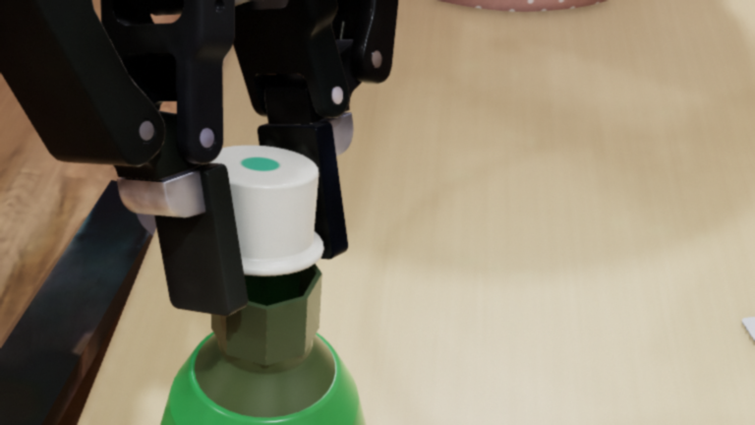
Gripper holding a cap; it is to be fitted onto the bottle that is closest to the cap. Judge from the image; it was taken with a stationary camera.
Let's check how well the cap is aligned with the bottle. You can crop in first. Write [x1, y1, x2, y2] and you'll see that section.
[120, 120, 340, 340]
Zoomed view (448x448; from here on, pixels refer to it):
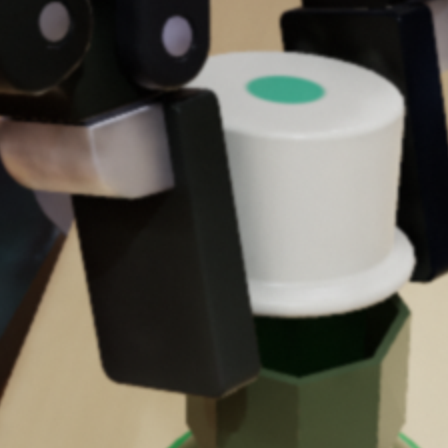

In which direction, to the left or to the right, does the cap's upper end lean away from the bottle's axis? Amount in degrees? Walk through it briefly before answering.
Bottom at (274, 258)
20 mm back along its center line: (284, 114)
If it were straight, that would be at (276, 132)
The difference has a component of 7.9 px to the right
At about 8.01 px/mm, that's 7.9 / 8.01 = 1.0 mm
Its upper end leans asin(1.0 / 20) = 3° that way, so its bottom points to the left
So: right, 3 degrees

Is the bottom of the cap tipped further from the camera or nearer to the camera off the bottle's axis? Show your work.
If it were straight, the cap would be seen about 52° from end-on
It's seen about 66° from end-on
Its upper end leans 66 - 52 = 14° further from the camera, so its bottom points nearer to the camera
So: nearer

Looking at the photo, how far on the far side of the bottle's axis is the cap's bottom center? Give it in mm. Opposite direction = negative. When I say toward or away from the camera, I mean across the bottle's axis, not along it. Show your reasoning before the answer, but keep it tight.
Bottom at (274, 258), bottle at (298, 311)
Gap along the axis ≈ 6.7 mm
Pushed straight on, it lands at (274, 298)
Its miss has a component of 12.7 px further from the camera
Scale that way ≈ 4.84 px/mm
Offset = 12.7 / 4.84 = 2.6 mm
So: 2.6

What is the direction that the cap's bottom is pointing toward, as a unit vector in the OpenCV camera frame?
[-0.10, 0.92, 0.38]

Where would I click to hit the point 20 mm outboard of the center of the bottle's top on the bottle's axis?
(300, 188)
